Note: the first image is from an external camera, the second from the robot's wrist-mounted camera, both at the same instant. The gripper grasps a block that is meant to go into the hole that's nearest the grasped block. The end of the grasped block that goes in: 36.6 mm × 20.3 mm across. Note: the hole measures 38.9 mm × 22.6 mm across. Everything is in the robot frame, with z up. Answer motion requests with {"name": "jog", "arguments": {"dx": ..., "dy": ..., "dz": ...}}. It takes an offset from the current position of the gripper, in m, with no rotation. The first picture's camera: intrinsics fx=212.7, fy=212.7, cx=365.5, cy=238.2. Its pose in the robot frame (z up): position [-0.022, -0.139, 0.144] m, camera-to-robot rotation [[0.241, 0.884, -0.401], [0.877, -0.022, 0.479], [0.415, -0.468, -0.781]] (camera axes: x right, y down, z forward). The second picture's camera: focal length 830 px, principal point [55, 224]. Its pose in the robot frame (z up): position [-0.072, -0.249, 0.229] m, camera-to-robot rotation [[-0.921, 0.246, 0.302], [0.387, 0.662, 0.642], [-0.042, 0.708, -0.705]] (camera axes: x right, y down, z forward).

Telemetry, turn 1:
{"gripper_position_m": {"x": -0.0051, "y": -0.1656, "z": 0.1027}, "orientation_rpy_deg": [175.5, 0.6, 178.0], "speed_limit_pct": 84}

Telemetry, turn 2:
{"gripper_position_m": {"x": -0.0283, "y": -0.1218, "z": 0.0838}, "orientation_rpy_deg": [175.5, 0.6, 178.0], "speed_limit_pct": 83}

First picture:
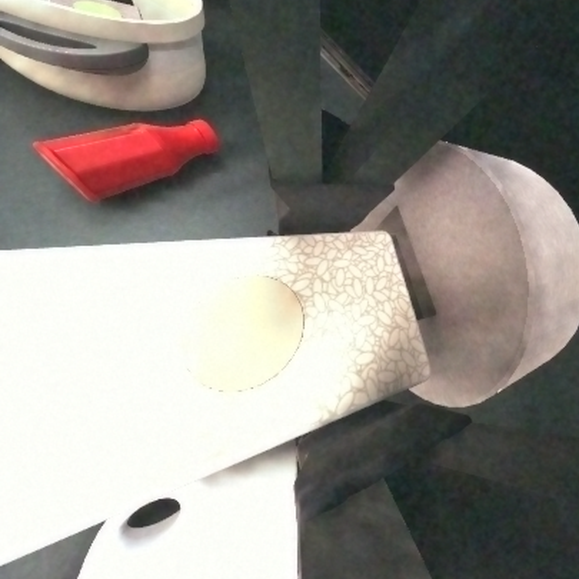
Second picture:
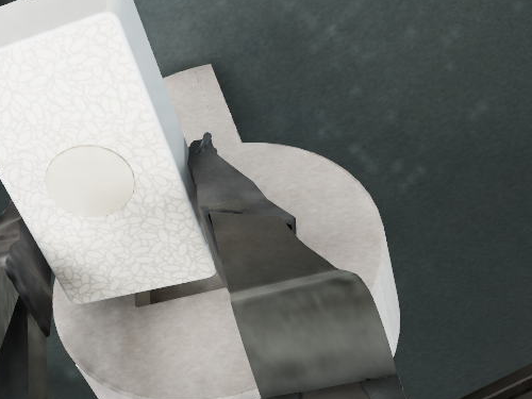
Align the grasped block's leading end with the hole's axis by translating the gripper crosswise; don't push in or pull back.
{"name": "jog", "arguments": {"dx": -0.0130, "dy": 0.0000, "dz": -0.0078}}
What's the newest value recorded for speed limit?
83%
